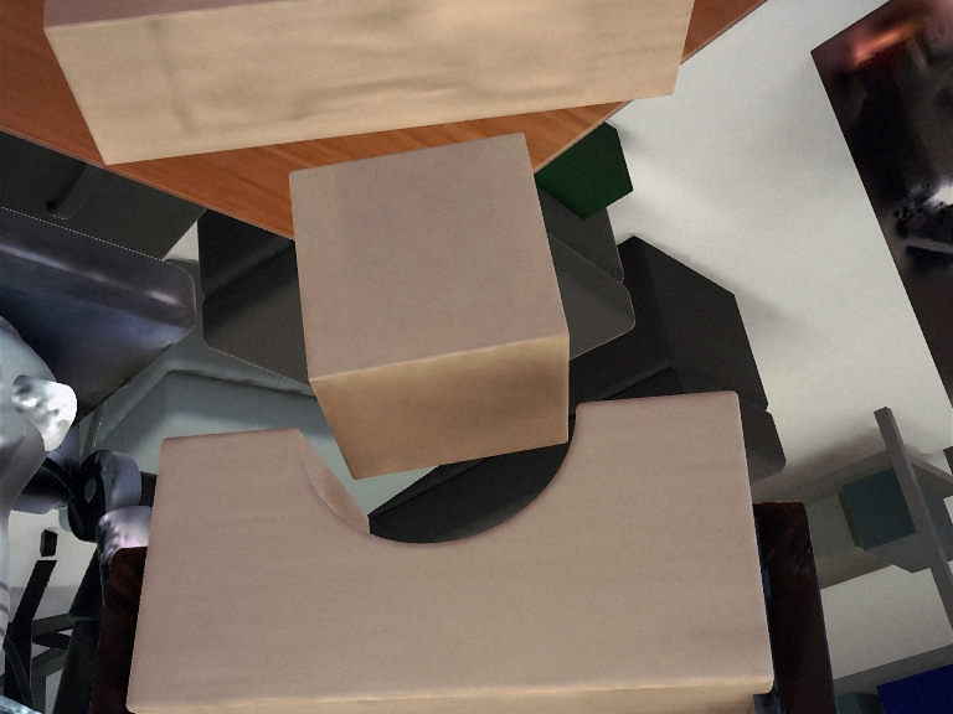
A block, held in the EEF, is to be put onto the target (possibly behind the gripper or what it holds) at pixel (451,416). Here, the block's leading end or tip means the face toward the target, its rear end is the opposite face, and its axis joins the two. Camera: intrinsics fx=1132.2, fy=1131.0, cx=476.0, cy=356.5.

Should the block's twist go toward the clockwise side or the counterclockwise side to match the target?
clockwise
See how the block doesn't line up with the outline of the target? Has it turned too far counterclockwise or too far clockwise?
counterclockwise
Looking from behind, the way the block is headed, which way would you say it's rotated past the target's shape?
Counterclockwise.
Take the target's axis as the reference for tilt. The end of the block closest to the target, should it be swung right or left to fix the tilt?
It should be swung left.
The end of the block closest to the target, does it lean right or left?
It leans right.
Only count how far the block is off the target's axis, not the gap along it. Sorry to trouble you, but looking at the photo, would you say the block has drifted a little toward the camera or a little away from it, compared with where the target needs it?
toward
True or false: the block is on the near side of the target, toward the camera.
True
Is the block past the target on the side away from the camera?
No
